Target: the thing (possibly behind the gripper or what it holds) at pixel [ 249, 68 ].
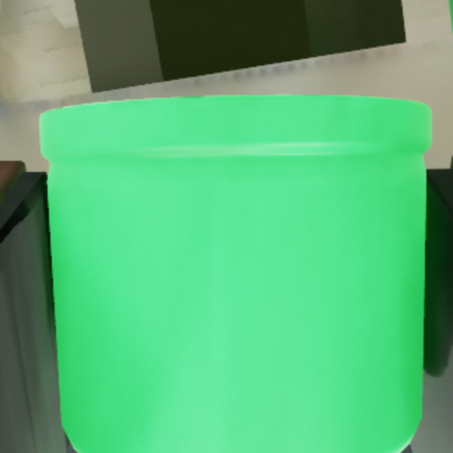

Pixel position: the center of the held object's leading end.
(235, 113)
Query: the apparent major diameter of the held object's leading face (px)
392
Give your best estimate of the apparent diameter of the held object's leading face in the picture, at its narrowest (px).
29
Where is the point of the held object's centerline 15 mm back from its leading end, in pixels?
(239, 299)
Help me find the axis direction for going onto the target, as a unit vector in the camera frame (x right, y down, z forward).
[-0.16, -0.97, -0.18]
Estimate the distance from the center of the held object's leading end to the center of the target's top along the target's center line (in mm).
3.2
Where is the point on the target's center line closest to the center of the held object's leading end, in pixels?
(256, 109)
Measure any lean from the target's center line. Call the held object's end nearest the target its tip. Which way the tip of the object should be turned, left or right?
It should be turned to the left.
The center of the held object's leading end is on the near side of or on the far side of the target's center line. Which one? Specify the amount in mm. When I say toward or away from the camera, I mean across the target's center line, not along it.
Can't tell exactly from this view: somewhere between 20.0 mm to the near side and 8.0 mm to the far side. A closer look or another angle would help.
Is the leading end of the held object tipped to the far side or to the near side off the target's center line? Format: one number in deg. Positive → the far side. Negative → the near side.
8
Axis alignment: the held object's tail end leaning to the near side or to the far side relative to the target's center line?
Near side
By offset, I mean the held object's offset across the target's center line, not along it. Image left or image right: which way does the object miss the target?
Image left
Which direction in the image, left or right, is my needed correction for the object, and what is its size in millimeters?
Right, 1.7 mm
